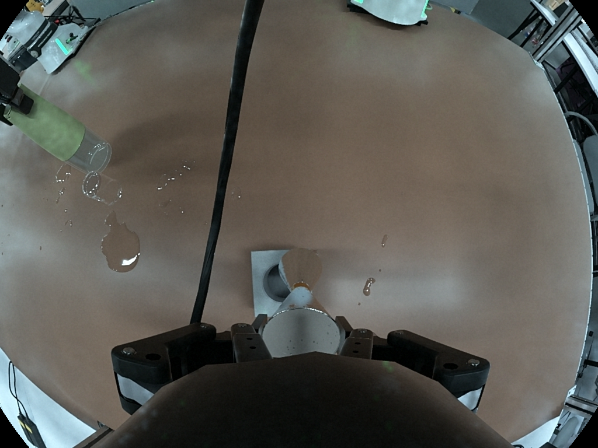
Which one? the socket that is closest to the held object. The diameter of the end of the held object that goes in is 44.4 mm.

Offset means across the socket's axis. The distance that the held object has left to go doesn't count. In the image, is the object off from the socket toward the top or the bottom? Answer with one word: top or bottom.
top

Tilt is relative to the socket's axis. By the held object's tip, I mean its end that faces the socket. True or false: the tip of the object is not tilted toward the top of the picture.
False

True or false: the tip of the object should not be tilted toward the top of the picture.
True

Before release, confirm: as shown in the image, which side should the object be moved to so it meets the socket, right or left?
Left

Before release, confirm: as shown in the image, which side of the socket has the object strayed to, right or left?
Right

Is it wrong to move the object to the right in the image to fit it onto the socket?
Yes
